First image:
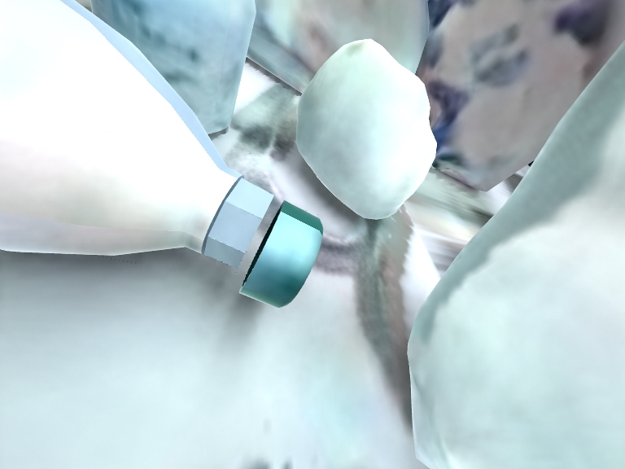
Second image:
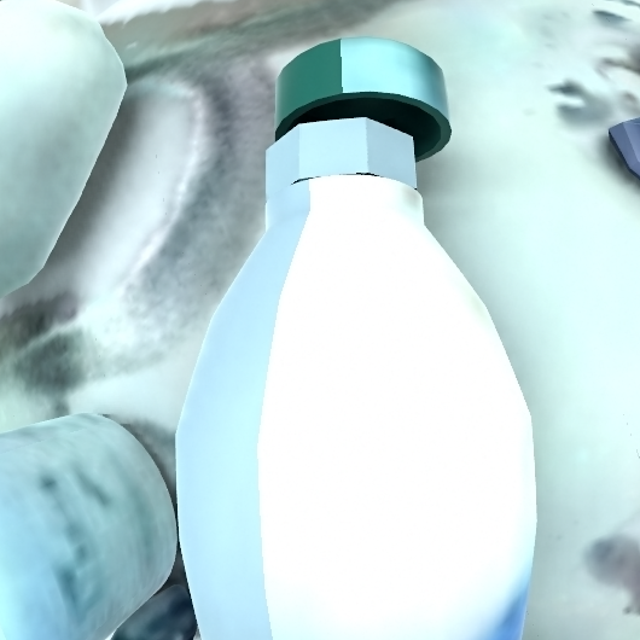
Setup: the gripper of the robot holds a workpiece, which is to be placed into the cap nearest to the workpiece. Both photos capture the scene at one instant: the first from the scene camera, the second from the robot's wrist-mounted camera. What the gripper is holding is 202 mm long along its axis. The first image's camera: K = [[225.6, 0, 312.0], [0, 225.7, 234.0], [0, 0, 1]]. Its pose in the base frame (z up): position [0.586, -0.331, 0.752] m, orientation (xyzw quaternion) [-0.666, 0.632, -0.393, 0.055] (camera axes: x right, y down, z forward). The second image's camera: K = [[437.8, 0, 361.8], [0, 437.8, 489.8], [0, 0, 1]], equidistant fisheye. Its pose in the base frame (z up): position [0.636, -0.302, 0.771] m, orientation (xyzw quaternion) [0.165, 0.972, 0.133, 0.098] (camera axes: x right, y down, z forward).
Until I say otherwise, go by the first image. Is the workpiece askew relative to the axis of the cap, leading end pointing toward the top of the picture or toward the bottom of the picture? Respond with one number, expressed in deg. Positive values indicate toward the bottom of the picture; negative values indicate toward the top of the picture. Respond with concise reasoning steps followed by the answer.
Leading end at (256, 230)
50 mm back along its center line: (101, 155)
If it were straight, that would be at (101, 156)
The difference has a component of 0.5 px toward the top of the picture
At about 3.38 px/mm, that's 0.5 / 3.38 = 0.1 mm
Its rear end leans asin(0.1 / 50) = 0° that way
Final answer: 0
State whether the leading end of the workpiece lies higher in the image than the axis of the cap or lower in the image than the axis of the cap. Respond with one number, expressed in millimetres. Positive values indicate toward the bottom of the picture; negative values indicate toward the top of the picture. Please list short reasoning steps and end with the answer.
Leading end at (256, 230), cap at (262, 244)
Gap along the axis ≈ 3.8 mm
Pushed straight in, it lands at (266, 234)
Its miss has a component of 11.3 px toward the top of the picture
Scale that way ≈ 2.91 px/mm
Offset = 11.3 / 2.91 = 3.9 mm
Final answer: -3.9
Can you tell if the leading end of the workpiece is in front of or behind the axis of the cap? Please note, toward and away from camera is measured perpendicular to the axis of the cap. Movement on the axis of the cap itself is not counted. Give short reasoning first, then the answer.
The first image: leading end at (256, 230), cap at (262, 244)
The second image: leading end at (341, 153), cap at (363, 137)
Let g be the gap along the axis, d the offset away from the first image's camera, and s the offset downward in the first image
s ≈ -3.9 mm
In the first image it looks 3.9 mm out along the axis: 1.0 g + 0.04 d = 3.9
In the second image it looks -4.3 mm across the axis (right is positive): -0.53 d + 0.85 s = -4.3
Solving: g = 3.8 mm, d = 1.9 mm
Final answer: behind
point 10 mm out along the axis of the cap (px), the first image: (234, 232)
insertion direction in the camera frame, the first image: [0.87, 0.44, 0.22]
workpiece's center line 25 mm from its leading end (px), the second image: (346, 270)
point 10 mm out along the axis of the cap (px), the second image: (365, 179)
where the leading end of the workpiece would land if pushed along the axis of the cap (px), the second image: (341, 137)
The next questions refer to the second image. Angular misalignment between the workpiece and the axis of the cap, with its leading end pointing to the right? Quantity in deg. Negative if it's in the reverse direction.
0
